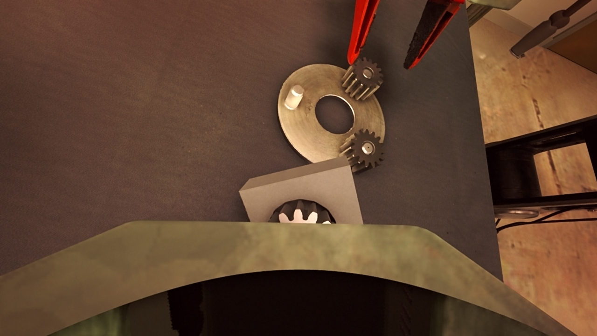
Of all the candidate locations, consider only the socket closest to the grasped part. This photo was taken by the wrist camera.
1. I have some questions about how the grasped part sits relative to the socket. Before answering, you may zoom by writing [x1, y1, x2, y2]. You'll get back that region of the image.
[230, 160, 360, 290]
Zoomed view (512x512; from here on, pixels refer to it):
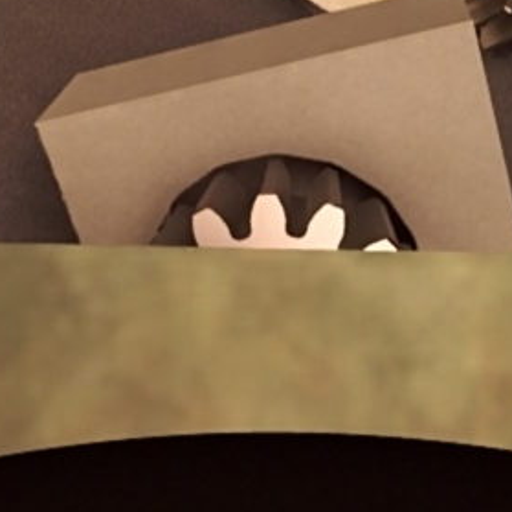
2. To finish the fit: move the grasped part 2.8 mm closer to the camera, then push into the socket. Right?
Not yet. That move goes the wrong way. Swing the grasped part's tail end 17° farther from the camera, pivoting on its leading end. Move the grasped part 2.8 mm farther from the camera. Then push it straight in.
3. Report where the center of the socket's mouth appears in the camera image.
[284, 279]
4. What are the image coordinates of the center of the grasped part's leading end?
[281, 296]
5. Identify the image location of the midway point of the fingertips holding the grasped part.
[281, 303]
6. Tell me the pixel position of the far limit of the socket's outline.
[268, 391]
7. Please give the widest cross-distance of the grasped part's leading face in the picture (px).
275 px
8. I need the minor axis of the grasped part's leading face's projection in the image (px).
269 px
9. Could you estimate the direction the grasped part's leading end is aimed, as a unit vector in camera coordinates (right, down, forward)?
[0.05, -0.02, 1.00]
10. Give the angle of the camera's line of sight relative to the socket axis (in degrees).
33°
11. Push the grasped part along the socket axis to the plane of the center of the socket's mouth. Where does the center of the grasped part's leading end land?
[286, 264]
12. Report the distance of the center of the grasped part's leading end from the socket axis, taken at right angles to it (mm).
2.8 mm
